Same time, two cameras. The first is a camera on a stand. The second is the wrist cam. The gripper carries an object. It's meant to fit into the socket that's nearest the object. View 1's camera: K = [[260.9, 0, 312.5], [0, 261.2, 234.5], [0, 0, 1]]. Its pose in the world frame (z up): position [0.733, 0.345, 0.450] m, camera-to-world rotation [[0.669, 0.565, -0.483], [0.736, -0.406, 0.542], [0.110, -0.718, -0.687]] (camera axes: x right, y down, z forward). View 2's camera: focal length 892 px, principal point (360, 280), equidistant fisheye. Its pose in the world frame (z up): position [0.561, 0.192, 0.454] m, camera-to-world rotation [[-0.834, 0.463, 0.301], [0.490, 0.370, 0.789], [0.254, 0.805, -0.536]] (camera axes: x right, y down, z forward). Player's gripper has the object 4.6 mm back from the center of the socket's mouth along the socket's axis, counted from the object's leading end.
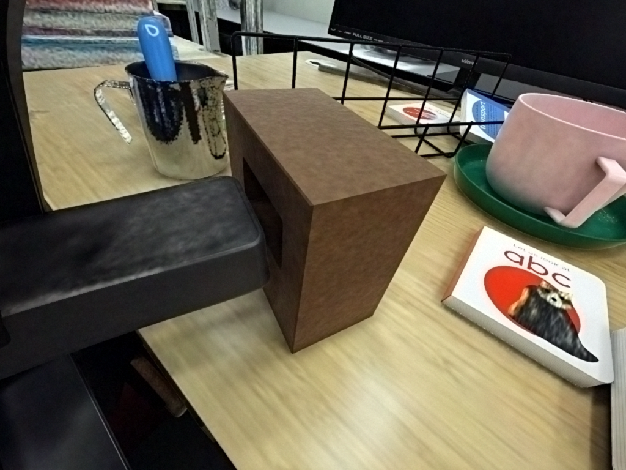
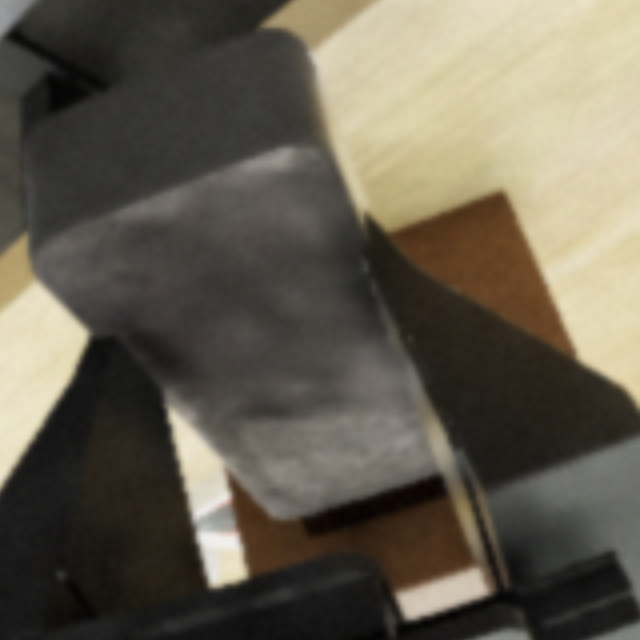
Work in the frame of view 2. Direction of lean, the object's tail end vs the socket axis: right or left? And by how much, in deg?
right, 1.1°
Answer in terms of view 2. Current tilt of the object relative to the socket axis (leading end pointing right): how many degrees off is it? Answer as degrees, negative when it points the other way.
-1.1
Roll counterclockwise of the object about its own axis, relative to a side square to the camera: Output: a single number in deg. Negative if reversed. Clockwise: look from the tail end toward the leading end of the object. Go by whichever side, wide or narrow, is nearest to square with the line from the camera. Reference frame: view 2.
-15.5
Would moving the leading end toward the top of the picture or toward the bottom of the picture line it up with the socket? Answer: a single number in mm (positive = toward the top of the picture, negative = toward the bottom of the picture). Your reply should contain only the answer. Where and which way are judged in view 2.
-2
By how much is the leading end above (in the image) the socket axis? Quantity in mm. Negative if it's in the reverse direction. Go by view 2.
+2
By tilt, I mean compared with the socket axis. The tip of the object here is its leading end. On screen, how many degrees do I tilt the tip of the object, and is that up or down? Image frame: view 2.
4.0°, up
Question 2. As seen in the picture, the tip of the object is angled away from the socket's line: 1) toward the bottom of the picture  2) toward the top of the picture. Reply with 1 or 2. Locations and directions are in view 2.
1
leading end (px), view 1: (255, 225)
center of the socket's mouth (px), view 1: (260, 209)
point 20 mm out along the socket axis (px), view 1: (218, 219)
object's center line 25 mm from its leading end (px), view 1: (200, 239)
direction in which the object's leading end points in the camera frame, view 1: [0.90, -0.27, 0.34]
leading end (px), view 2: (359, 448)
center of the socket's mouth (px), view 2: (388, 457)
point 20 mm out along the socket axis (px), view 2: (369, 433)
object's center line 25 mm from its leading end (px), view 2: (333, 409)
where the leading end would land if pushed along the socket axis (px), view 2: (363, 453)
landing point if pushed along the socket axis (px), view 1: (264, 223)
